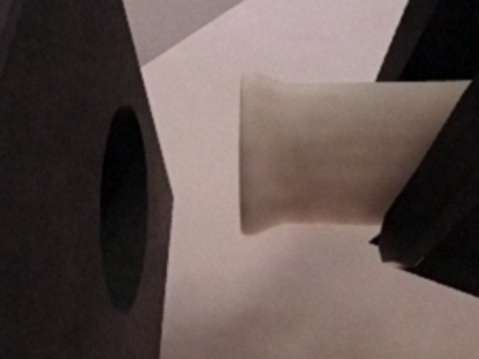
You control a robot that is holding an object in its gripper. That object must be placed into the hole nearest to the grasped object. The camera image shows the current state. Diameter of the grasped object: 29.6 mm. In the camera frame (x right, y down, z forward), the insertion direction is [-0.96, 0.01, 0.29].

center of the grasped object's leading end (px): [241, 153]
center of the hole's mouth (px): [127, 208]
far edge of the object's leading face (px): [243, 156]
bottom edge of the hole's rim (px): [127, 313]
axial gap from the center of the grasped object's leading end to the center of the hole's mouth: 17 mm
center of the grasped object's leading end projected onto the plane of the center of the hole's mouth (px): [149, 153]
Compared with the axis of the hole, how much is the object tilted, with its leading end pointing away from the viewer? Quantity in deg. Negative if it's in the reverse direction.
-1
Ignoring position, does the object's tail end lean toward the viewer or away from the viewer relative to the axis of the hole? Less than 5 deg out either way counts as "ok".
ok
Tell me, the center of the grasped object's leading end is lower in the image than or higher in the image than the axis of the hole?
higher
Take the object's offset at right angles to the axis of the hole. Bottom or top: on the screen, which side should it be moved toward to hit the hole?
bottom
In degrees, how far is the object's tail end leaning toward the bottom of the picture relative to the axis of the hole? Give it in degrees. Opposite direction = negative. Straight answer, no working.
1
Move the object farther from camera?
No
